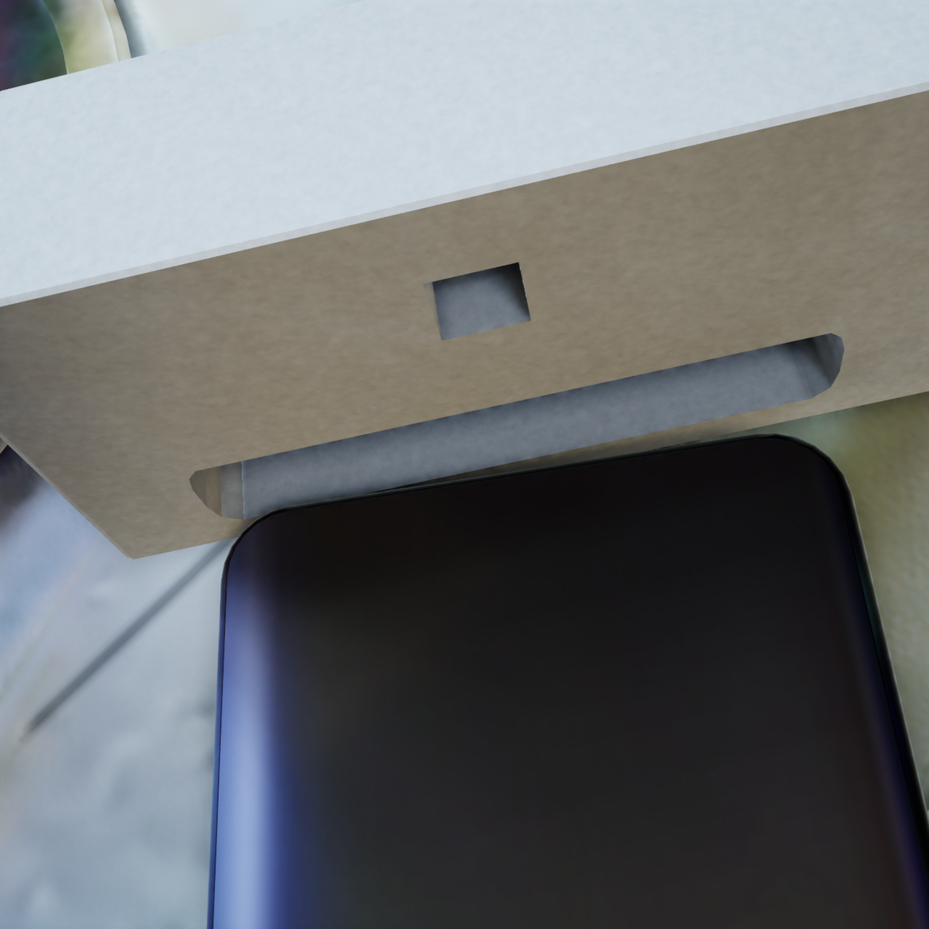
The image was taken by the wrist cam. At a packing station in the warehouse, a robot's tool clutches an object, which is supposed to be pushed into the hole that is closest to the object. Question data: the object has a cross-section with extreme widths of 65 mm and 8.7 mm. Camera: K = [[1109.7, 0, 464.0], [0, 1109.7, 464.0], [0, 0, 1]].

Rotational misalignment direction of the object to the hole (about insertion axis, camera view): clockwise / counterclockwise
counterclockwise
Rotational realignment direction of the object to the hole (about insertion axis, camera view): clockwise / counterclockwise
clockwise
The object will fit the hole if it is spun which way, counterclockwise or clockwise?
clockwise
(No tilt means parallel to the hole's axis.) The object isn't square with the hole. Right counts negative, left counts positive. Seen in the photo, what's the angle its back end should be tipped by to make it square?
-5.2°
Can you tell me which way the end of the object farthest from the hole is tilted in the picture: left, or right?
Left
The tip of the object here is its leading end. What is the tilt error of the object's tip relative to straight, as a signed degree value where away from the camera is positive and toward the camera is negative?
-3.7°
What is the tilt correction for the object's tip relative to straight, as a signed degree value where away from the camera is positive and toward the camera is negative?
+3.7°
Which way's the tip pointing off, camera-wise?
Toward the camera.
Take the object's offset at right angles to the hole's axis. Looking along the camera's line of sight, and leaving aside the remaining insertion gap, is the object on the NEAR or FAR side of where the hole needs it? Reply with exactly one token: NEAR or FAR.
FAR
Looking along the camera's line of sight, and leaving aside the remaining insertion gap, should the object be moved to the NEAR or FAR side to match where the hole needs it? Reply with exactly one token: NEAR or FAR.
NEAR
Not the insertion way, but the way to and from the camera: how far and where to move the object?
4 mm closer to the camera
